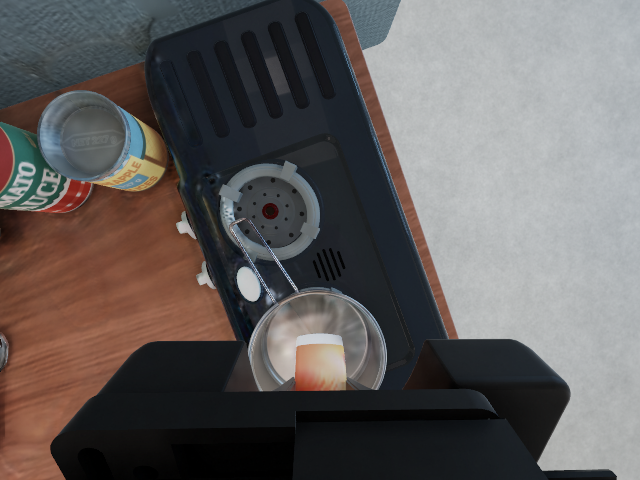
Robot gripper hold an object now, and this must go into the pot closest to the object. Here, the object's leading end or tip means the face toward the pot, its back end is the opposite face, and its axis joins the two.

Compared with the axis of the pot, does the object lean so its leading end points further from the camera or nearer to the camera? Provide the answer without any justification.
Further
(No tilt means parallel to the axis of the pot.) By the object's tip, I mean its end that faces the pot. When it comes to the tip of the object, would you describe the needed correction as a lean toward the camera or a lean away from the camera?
Toward
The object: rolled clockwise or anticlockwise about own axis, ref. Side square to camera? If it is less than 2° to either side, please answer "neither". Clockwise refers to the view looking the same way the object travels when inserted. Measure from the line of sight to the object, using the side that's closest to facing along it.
Clockwise
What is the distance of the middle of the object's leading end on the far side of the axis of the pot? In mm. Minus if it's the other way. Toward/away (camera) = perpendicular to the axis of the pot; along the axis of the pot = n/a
1
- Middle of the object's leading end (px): (319, 380)
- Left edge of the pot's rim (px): (251, 364)
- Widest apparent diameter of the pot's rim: 132 px
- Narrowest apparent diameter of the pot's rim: 128 px
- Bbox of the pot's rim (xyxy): [252, 294, 382, 424]
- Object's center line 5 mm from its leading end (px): (319, 385)
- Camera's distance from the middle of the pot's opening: 19.9 cm
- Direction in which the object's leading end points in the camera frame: [-0.03, 0.03, 1.00]
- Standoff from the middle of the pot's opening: 24 mm
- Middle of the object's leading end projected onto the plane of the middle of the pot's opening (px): (318, 360)
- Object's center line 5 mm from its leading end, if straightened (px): (319, 385)
